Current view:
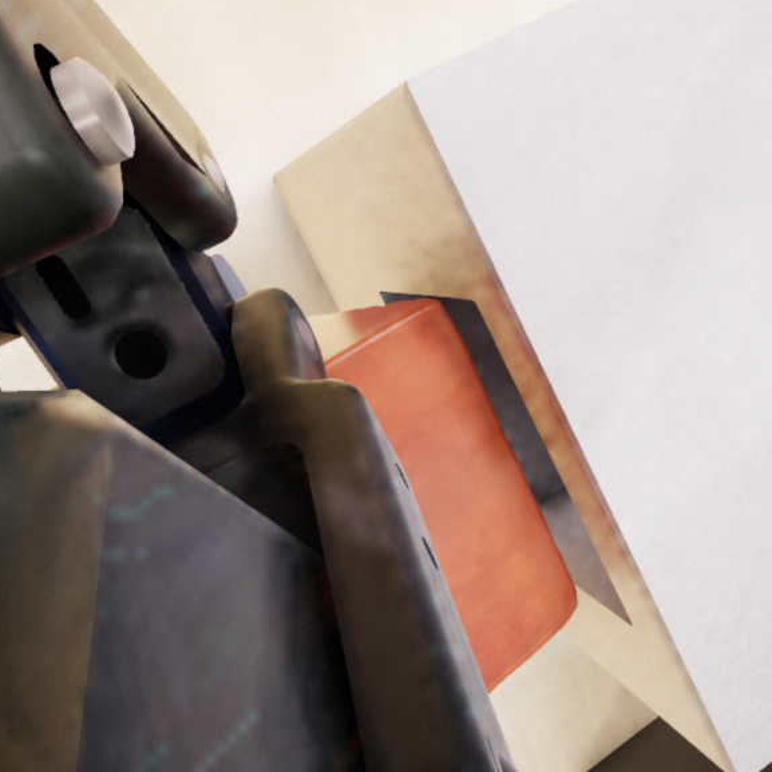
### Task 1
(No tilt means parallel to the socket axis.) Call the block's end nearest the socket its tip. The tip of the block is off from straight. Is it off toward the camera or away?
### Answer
away

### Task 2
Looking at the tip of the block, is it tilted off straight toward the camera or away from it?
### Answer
Away

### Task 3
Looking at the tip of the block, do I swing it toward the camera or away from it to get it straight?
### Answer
Toward

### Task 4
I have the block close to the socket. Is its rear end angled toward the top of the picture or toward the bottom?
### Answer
Bottom

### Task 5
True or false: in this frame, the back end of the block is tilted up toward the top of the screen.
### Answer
False

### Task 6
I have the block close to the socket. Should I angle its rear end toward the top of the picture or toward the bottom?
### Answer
Top

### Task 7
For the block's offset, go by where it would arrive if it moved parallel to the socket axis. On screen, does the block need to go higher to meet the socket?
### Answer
No
